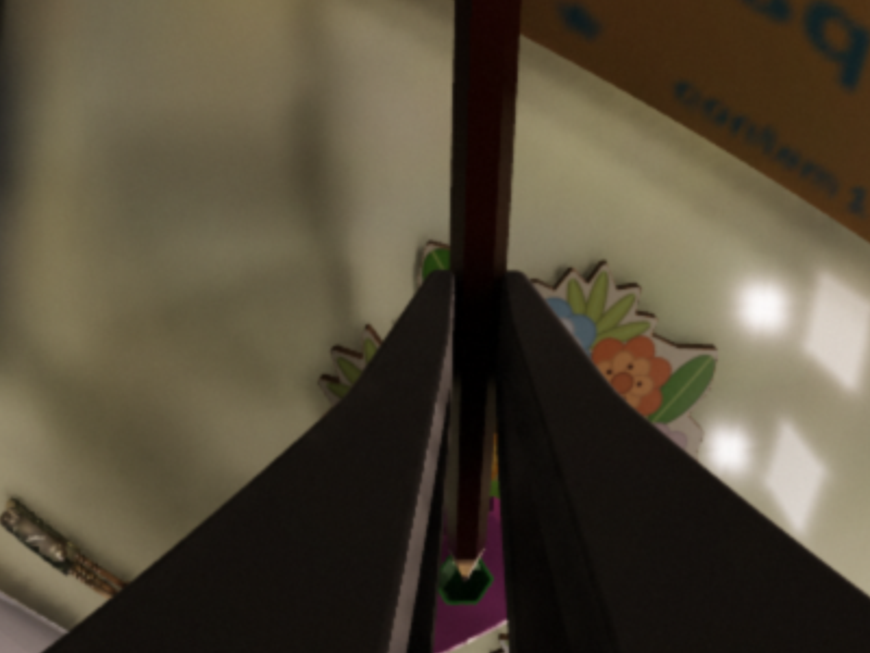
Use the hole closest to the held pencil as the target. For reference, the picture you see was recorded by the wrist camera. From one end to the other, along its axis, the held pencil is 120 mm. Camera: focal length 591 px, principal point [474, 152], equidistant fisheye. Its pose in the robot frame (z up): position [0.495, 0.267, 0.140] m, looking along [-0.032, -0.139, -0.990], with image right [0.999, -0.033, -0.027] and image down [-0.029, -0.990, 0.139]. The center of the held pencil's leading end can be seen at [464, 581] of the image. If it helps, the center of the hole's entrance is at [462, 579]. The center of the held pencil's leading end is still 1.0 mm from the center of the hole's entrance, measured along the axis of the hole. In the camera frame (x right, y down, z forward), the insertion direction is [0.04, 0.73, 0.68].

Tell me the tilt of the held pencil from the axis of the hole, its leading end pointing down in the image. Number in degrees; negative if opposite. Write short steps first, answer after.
Leading end at [464, 581]
50 mm back along its center line: [471, 427]
If it were straight, that would be at [443, 546]
The difference has a component of 127.0 px up in the image
At about 6.24 px/mm, that's 127.0 / 6.24 = 20.4 mm
Its tail end leans asin(20.4 / 50) = 24° that way, so its leading end points down in the image
So: 24

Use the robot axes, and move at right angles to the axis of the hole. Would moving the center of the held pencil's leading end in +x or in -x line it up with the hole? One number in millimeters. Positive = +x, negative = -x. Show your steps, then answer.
Move right ≈ -0.5 mm, along [1.00, 0.00, 0.00]
Move down in the image ≈ -0.4 mm, along [0.00, -0.57, 0.82]
x: -0.5 × 1.0 + -0.4 × 0.0 = -0.5 mm
So: -0.5

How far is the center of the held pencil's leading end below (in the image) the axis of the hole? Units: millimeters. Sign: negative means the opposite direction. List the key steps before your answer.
Leading end at [464, 581], hole at [462, 579]
Gap along the axis ≈ 1.0 mm
Pushed straight in, it lands at [464, 581]
Its miss has a component of 1.6 px down in the image
Scale that way ≈ 4.27 px/mm
Offset = 1.6 / 4.27 = 0.4 mm
So: 0.4

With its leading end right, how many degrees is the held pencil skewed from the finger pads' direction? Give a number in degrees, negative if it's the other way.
0

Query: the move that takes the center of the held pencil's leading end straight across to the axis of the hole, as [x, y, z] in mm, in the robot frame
[-0.5, 0.2, -0.3]

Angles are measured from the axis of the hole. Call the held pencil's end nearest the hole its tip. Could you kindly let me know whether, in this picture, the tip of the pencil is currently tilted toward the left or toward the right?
The tip is tilted toward the left.

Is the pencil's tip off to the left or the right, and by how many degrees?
The left, 4°

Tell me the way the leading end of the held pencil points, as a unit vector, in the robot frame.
[-0.07, -0.98, -0.18]
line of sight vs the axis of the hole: 7 deg
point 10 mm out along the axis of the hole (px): [459, 575]
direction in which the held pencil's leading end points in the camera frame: [-0.03, 0.95, 0.32]
